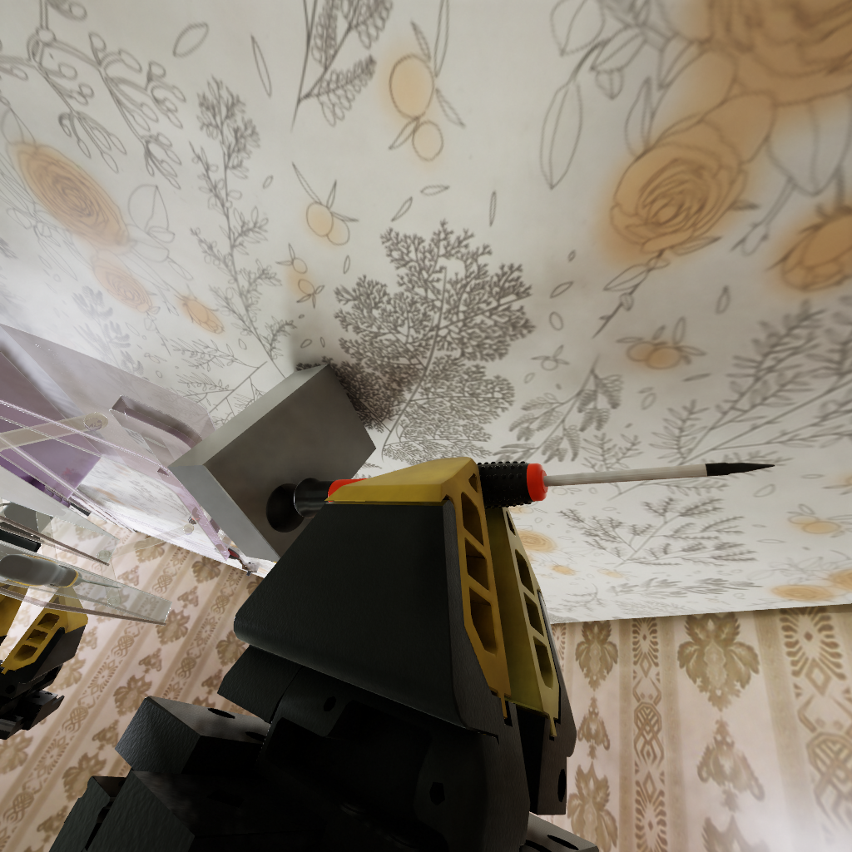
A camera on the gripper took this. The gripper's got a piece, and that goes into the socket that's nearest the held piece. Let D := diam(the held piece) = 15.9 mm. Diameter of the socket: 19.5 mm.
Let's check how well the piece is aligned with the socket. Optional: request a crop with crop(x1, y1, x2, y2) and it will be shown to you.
crop(230, 430, 360, 560)
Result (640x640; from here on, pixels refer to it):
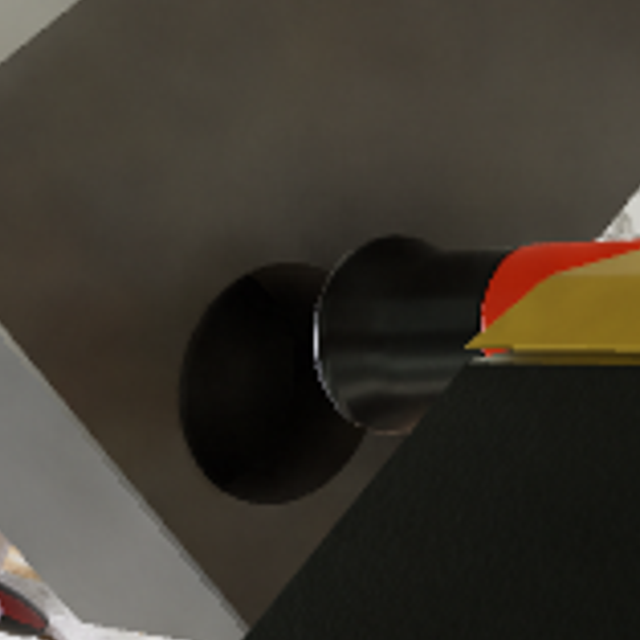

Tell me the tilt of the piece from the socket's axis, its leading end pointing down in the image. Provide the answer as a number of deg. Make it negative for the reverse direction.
4

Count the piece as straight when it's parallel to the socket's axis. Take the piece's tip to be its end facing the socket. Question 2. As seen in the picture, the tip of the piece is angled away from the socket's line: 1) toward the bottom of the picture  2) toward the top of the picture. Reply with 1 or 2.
1

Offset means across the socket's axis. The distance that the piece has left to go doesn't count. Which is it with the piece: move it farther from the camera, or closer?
Move it closer to the camera, 3 mm.

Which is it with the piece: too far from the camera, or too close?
Too far from the camera, 3 mm.
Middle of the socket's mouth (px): (284, 382)
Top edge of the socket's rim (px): (296, 262)
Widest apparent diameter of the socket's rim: 245 px
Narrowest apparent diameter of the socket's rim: 197 px
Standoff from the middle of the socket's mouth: 8 mm
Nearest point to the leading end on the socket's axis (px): (350, 385)
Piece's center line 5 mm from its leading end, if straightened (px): (422, 336)
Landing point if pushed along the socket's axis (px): (315, 332)
